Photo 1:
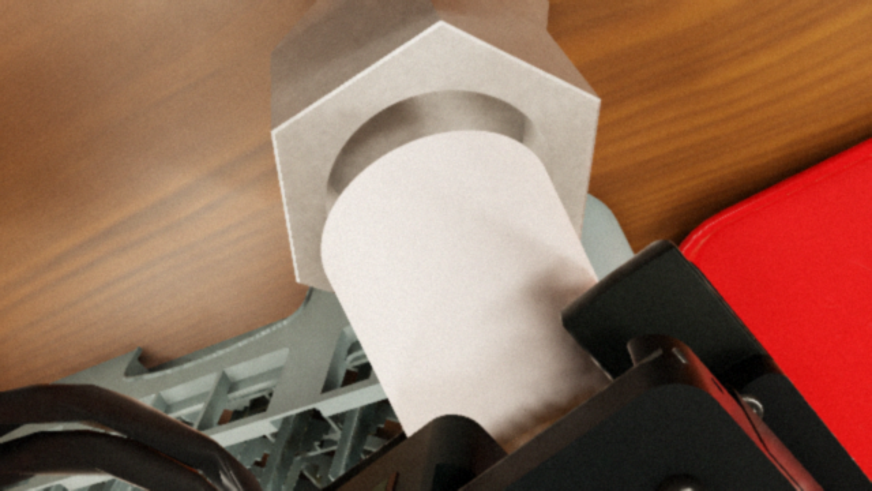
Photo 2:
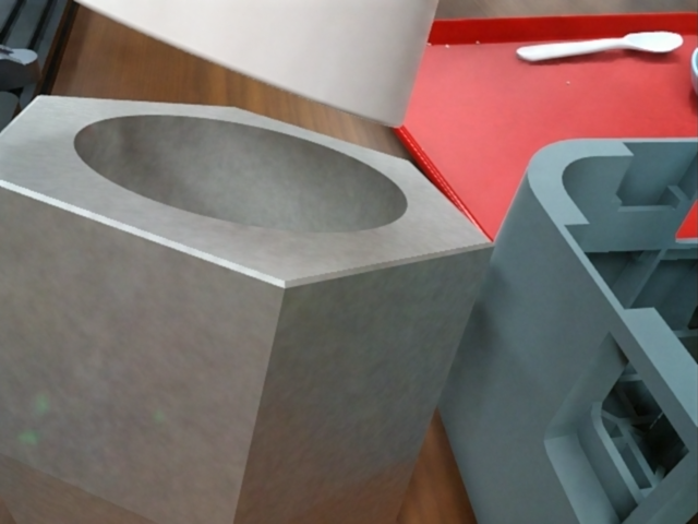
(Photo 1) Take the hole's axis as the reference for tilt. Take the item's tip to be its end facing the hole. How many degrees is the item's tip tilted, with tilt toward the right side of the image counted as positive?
-6°
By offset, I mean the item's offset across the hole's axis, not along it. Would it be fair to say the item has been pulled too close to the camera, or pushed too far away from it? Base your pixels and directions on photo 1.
pulled
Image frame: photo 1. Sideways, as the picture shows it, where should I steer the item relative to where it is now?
Further right
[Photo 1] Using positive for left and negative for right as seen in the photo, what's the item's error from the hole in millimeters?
+4.2 mm
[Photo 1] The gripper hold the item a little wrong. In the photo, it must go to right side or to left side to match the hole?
Right side
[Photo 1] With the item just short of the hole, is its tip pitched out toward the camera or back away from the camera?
Out toward the camera
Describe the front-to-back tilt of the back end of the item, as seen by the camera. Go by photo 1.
Leaning away from the camera
